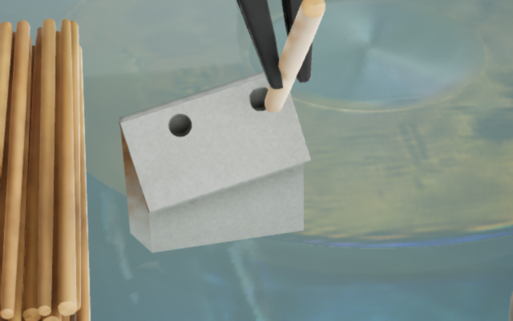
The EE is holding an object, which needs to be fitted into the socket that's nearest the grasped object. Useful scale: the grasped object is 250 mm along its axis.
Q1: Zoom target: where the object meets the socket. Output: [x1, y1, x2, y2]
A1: [230, 40, 330, 140]
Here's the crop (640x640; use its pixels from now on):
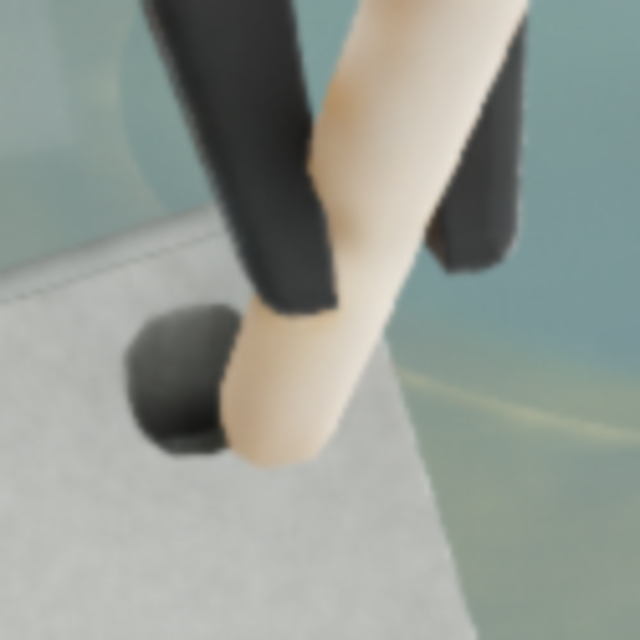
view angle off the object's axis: 5 degrees
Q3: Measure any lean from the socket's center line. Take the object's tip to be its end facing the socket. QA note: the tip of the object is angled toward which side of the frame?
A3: Right
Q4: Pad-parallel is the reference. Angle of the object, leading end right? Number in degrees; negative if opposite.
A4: 0
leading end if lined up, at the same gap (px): (224, 400)
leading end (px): (275, 411)
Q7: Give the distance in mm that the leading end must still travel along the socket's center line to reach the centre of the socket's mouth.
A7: Hard to tell from nearly end-on: roughly 0 to 39 mm. A look from the side would help.
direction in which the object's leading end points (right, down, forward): [-0.02, 0.04, 1.00]
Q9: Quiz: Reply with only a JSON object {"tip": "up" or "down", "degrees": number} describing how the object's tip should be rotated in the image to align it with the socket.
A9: {"tip": "up", "degrees": 9}
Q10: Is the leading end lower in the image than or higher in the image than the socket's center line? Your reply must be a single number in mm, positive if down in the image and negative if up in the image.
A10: 0.8
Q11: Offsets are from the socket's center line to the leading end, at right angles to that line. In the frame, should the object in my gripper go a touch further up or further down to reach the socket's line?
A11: up
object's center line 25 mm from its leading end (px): (290, 376)
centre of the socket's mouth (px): (199, 380)
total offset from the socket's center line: 3.3 mm
